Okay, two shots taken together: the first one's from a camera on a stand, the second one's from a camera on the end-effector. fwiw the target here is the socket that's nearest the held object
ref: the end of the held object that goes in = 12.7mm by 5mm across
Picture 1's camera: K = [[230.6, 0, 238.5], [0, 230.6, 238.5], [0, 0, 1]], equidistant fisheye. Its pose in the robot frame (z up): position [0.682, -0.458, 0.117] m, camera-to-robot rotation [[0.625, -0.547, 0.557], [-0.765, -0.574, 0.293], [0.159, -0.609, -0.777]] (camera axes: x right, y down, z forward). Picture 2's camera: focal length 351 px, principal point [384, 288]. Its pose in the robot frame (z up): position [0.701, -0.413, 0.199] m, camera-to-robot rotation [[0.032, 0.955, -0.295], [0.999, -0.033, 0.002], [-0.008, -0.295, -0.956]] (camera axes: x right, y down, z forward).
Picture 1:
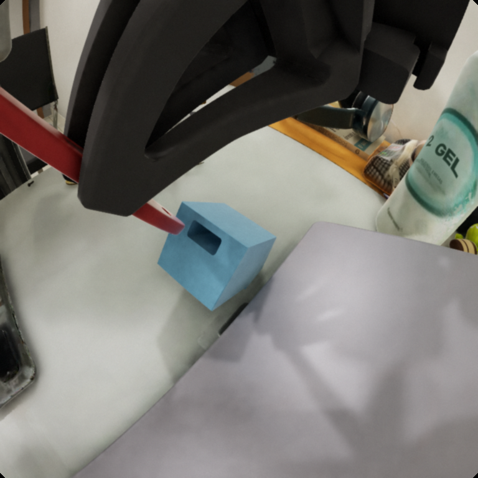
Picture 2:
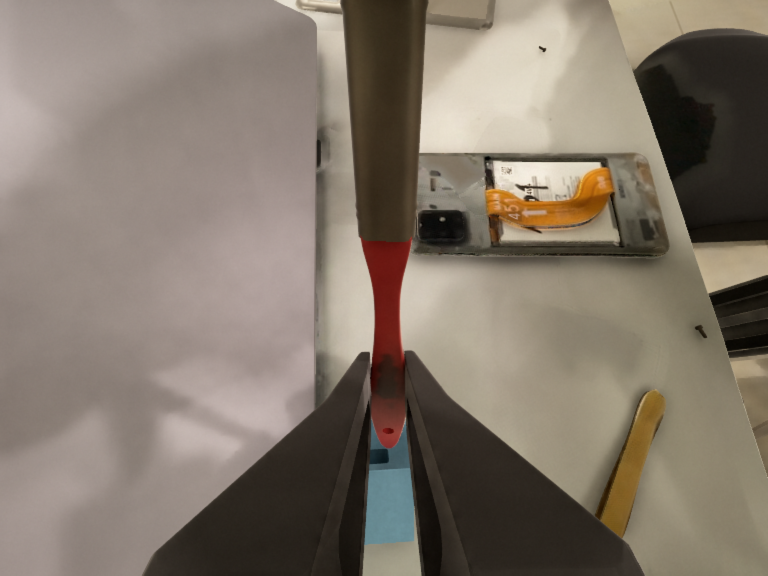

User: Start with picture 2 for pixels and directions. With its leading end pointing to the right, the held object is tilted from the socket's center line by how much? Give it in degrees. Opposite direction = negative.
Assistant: 0
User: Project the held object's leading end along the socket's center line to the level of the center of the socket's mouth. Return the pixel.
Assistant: [389, 454]
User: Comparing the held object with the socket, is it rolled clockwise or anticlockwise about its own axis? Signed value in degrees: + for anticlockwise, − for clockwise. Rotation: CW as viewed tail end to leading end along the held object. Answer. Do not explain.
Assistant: -7
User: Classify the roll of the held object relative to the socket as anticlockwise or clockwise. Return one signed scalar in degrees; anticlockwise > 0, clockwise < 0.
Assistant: -7
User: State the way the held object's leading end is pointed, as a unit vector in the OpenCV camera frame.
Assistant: [0.02, 0.76, 0.65]
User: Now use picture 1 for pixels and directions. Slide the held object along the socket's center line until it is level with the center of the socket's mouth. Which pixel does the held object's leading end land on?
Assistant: [189, 227]
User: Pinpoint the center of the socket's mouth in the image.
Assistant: [203, 237]
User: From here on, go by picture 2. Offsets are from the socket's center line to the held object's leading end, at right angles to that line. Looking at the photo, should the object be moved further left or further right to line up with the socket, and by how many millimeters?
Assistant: Further left, 8 mm
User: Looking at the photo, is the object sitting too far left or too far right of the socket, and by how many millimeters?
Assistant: Too far right, 8 mm
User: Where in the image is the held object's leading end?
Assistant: [388, 443]
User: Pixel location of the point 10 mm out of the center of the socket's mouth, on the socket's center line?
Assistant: [368, 435]
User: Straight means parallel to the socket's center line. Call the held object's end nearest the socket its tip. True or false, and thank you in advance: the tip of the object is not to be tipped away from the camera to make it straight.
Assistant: True
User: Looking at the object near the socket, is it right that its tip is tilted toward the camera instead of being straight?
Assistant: No
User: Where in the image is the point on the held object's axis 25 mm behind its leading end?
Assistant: [388, 409]
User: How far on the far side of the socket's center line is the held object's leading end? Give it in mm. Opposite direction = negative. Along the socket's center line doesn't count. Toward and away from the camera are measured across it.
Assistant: 0
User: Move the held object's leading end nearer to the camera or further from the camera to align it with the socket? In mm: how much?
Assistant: 0 mm
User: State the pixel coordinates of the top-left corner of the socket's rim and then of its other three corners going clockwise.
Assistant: [350, 450], [388, 448], [389, 463], [349, 465]
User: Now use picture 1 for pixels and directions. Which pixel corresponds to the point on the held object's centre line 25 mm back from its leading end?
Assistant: [143, 206]
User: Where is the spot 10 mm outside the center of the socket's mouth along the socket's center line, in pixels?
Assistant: [187, 240]
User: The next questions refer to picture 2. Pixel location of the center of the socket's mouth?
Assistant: [369, 456]
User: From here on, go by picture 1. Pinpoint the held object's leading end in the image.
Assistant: [180, 228]
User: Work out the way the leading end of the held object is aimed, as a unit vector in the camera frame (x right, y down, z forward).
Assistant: [0.21, 0.23, 0.95]
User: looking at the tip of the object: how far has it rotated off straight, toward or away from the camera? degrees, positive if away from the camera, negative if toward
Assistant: +16°
